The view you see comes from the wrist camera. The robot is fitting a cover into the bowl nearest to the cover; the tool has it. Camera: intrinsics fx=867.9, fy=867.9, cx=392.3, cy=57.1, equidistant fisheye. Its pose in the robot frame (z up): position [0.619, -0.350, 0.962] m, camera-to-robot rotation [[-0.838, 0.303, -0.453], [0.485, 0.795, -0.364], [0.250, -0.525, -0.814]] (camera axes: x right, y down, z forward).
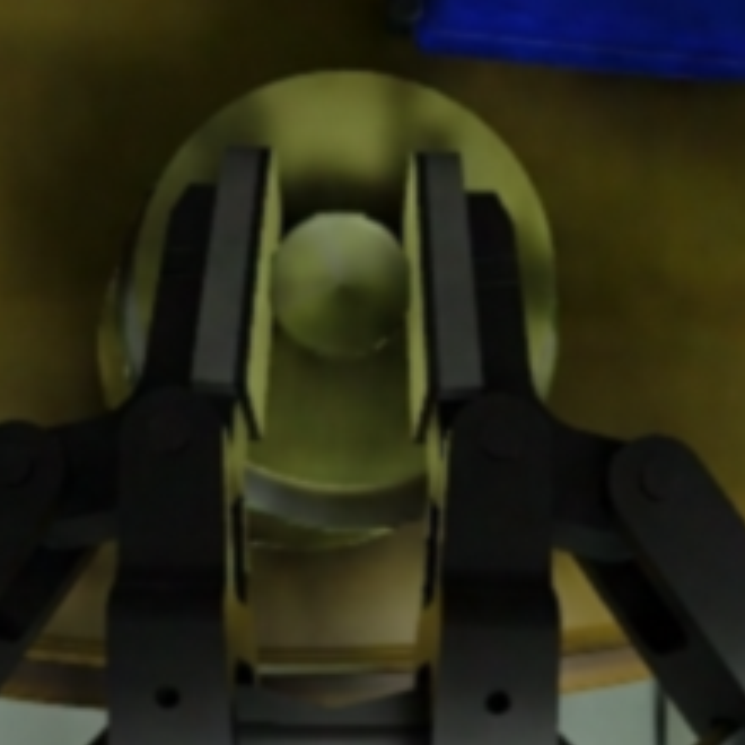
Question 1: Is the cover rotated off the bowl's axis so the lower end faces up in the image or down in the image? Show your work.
Lower end at (344, 279)
20 mm back along its center line: (341, 282)
If it were straight, that would be at (370, 240)
The difference has a component of 41.1 px down in the image
At about 6.11 px/mm, that's 41.1 / 6.11 = 6.7 mm
Its upper end leans asin(6.7 / 20) = 20° that way, so its lower end points up in the image
=> up
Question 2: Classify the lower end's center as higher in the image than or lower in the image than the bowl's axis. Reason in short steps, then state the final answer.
Lower end at (344, 279), bowl at (343, 301)
Gap along the axis ≈ 18.2 mm
Pushed straight in, it lands at (325, 307)
Its miss has a component of 7.0 px down in the image
Scale that way ≈ 4.87 px/mm
Offset = 7.0 / 4.87 = 1.4 mm
=> lower
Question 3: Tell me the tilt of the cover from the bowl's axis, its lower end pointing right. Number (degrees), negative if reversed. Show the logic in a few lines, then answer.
Lower end at (344, 279)
20 mm back along its center line: (341, 282)
If it were straight, that would be at (370, 240)
The difference has a component of 26.0 px left
At about 6.41 px/mm, that's 26.0 / 6.41 = 4.1 mm
Its upper end leans asin(4.1 / 20) = 12° that way, so its lower end points right
=> 12
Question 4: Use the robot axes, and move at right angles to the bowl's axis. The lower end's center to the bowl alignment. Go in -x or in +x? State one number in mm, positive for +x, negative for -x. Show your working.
Move right ≈ 3.5 mm, along [-0.87, 0.50, 0.00]
Move down in the image ≈ -1.4 mm, along [0.50, 0.87, 0.00]
x: 3.5 × -0.87 + -1.4 × 0.5 = -3.7 mm
=> -3.7
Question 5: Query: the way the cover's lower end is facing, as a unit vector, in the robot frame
[-0.34, -0.19, -0.92]
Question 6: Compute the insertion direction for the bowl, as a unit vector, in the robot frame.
[0.00, 0.00, -1.00]
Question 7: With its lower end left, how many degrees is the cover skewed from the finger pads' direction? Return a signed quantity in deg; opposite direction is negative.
-1
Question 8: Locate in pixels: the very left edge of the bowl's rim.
(127, 278)
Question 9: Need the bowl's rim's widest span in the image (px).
422
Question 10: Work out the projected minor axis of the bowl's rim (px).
390
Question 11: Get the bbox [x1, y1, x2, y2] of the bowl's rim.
[129, 114, 539, 513]
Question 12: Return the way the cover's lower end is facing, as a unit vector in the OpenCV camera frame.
[-0.03, 0.23, 0.97]
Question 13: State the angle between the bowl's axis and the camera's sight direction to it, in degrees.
20
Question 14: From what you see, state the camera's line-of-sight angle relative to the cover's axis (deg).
2
